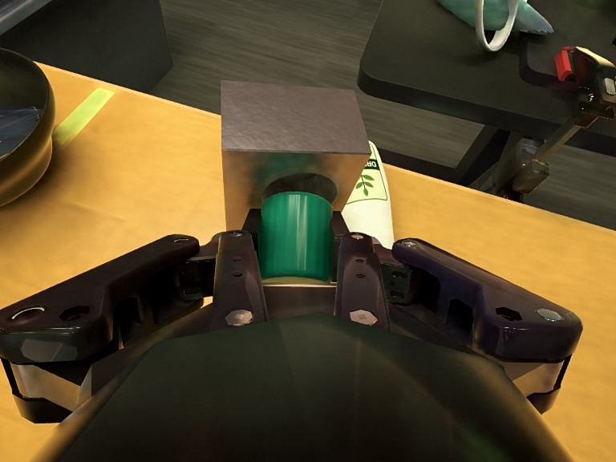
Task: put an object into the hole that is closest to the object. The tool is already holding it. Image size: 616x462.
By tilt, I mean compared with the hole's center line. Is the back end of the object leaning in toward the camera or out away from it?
away

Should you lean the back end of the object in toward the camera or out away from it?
toward

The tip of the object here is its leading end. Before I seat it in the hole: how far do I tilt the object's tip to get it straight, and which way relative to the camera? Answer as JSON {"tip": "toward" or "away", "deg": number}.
{"tip": "away", "deg": 5}

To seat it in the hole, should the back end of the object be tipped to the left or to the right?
right

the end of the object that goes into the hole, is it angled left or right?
right

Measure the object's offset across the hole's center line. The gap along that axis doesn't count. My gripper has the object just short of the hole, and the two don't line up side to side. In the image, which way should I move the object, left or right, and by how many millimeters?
Right, 1.9 mm

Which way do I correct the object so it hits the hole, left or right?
right
